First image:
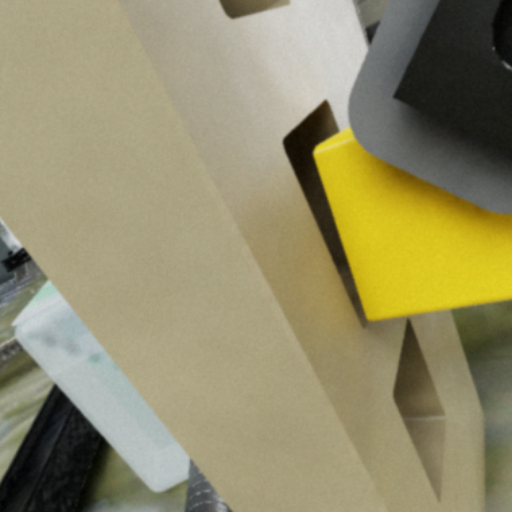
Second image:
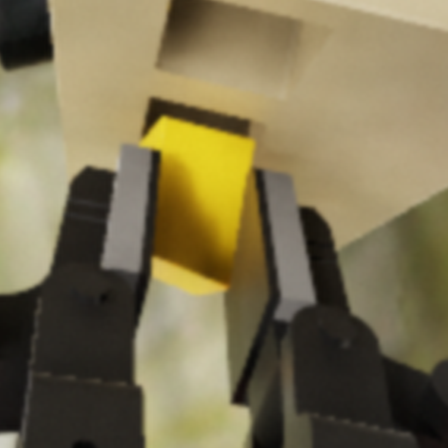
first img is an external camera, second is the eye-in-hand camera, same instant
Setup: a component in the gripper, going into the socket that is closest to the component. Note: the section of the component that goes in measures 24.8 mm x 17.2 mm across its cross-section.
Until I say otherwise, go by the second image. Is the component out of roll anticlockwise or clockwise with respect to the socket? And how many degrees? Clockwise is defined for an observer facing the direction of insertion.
Clockwise, 8°
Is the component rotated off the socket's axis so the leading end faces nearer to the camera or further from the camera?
Nearer
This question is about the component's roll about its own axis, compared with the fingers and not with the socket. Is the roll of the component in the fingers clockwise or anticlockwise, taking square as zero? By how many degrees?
Clockwise, 5°
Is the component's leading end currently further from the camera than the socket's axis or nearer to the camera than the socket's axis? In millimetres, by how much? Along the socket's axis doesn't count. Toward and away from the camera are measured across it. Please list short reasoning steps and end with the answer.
The second image: leading end at (194, 142), socket at (199, 133)
The first image: leading end at (357, 221), socket at (345, 212)
Let g be the gap along the axis, d the offset away from the second image's camera, and s the offset to the right in the second image
s ≈ -0.6 mm
In the second image it looks 1.8 mm out along the axis: 0.95 g + 0.3 d = 1.8
In the first image it looks 1.8 mm across the axis (down is positive): 0.92 d - 0.39 s = 1.8
Solving: g = 1.4 mm, d = 1.7 mm
=> Further, 1.7 mm
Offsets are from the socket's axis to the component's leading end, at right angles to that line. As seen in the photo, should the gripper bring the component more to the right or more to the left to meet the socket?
It should bring it more to the right.
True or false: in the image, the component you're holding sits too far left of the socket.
True
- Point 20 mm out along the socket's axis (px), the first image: (496, 167)
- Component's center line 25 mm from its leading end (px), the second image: (167, 272)
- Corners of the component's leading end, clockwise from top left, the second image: (164, 114), (257, 139), (219, 165), (138, 145)
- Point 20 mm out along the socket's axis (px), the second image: (176, 237)
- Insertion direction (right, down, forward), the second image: [0.21, -0.96, 0.17]
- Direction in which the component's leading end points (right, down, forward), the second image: [0.20, -0.97, 0.14]
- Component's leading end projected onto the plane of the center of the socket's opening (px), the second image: (195, 135)
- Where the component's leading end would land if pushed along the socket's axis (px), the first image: (348, 224)
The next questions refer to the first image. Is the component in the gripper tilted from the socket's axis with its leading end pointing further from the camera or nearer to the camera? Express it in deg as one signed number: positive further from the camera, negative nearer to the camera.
-1
